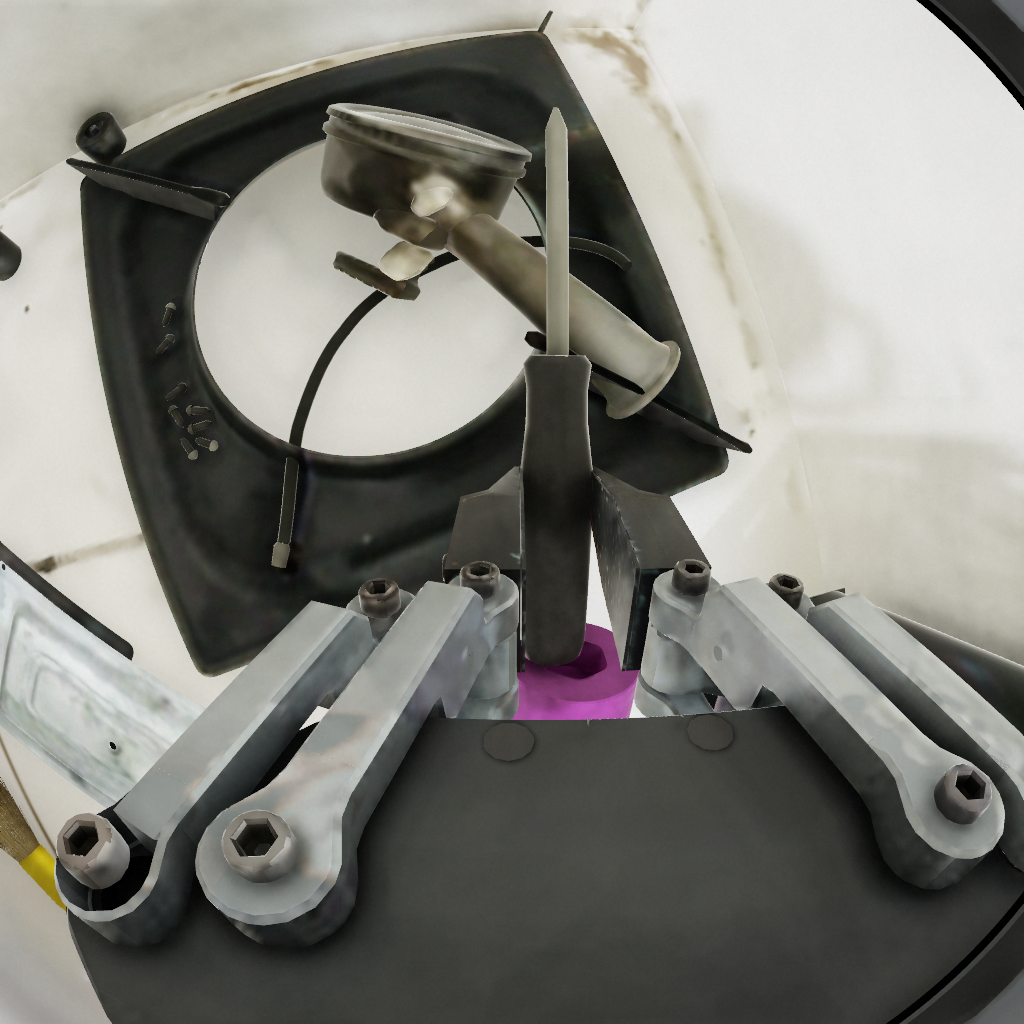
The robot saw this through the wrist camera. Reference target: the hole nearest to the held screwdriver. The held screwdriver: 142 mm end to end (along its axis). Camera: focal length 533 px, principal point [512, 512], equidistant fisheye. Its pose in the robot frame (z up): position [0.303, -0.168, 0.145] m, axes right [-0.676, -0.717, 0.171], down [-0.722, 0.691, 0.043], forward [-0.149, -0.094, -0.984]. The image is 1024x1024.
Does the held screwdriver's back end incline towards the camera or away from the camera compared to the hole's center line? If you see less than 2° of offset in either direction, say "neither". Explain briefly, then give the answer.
If it were straight, the held screwdriver would be seen about 53° from end-on
It's seen about 56° from end-on
Its back end leans 56 - 53 = 3° away from the camera, so its leading end points towards the camera
=> away
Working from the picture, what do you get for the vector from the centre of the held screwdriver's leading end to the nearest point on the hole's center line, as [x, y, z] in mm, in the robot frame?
[-4.7, -4.6, 1.1]
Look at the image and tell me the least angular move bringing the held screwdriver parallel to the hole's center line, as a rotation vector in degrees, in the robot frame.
[-2, -4, -2]
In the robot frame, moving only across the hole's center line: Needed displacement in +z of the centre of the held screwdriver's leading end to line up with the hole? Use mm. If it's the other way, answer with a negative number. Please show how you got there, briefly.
Move right ≈ 6.6 mm, along [-0.72, -0.63, 0.29]
Move away from the camera ≈ 1.0 mm, along [0.03, -0.45, -0.89]
z: 6.6 × 0.29 + 1.0 × -0.89 = 1.0 mm
=> +1.0
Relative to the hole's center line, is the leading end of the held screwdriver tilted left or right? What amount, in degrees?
right, 3°
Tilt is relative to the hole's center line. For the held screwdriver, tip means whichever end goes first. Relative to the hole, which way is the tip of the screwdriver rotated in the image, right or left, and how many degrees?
Right, 3 degrees
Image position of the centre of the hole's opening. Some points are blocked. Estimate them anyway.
[574, 657]
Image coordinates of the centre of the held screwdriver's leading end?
[550, 653]
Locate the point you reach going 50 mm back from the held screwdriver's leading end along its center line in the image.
[556, 479]
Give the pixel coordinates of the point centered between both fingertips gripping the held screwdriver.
[554, 476]
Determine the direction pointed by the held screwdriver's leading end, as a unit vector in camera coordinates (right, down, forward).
[0.00, 0.95, 0.31]
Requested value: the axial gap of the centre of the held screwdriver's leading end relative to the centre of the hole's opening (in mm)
1.2 mm
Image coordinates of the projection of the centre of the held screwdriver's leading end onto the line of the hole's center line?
[574, 654]
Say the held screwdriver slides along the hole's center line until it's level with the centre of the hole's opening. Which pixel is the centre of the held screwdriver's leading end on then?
[550, 657]
